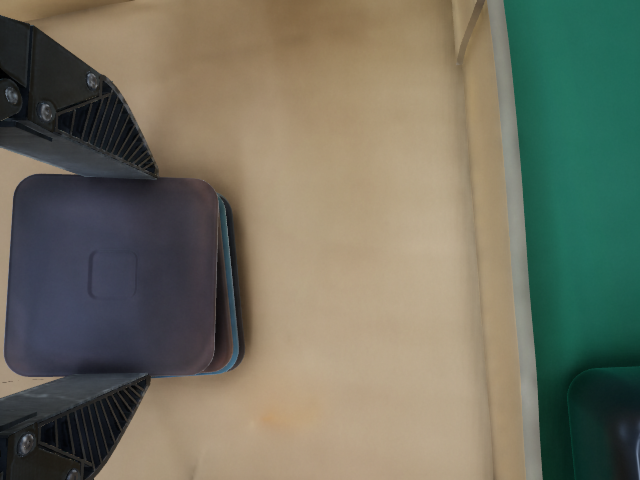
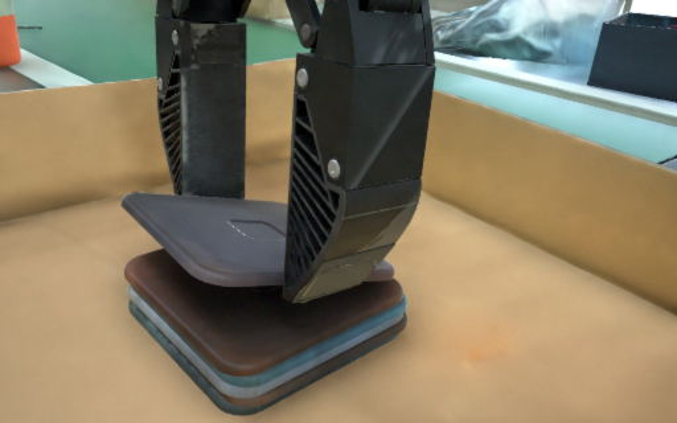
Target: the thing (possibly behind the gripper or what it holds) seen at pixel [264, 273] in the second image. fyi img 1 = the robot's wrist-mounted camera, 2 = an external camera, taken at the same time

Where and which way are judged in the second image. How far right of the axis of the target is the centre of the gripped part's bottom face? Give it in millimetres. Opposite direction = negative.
-2.9
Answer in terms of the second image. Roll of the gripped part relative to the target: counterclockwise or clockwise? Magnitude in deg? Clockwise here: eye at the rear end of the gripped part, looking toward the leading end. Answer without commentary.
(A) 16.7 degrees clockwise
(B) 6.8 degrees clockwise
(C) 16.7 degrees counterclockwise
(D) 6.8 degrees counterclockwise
B
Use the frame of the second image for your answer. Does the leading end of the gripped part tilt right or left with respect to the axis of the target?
left
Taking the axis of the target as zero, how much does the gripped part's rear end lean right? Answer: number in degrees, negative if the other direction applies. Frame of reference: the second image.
10.9
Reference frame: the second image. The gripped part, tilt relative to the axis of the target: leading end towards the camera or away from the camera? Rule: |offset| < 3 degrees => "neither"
towards
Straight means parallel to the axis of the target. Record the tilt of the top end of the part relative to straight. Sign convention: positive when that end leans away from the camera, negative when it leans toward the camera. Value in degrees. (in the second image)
10.5°
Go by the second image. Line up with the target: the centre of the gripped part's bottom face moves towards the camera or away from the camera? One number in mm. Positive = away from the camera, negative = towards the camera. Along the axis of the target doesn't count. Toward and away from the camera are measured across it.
-3.7
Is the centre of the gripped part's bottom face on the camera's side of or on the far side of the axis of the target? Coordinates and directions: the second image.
far side
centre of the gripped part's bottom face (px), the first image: (115, 274)
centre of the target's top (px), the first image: (134, 284)
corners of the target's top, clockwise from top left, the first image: (42, 203), (213, 180), (232, 371), (58, 384)
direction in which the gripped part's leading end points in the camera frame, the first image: [-0.10, 0.08, 0.99]
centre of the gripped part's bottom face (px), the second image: (256, 238)
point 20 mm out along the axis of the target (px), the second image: (265, 222)
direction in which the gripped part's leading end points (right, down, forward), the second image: [-0.24, 0.94, 0.23]
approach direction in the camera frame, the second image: [-0.08, 0.90, 0.43]
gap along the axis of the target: 11.9 mm
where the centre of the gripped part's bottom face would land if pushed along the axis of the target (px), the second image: (256, 268)
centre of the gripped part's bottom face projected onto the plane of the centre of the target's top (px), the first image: (132, 272)
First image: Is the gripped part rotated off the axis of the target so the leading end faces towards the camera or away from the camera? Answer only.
away
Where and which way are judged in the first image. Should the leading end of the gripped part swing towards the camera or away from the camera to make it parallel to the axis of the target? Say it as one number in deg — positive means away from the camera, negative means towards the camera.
-15.0
